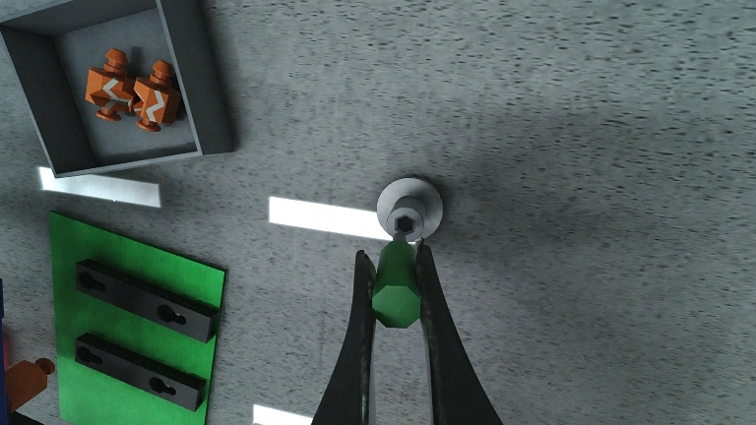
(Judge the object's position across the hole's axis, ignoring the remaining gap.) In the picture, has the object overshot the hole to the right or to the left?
It has overshot to the left.

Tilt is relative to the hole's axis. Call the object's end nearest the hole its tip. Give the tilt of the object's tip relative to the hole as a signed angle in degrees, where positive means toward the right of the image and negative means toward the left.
-5°

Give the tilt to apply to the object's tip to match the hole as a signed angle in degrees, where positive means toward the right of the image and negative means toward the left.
+5°

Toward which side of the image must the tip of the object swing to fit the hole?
Right

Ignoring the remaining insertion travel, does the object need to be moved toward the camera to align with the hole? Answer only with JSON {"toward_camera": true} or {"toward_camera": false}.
{"toward_camera": true}

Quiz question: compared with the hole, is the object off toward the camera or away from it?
Away from it
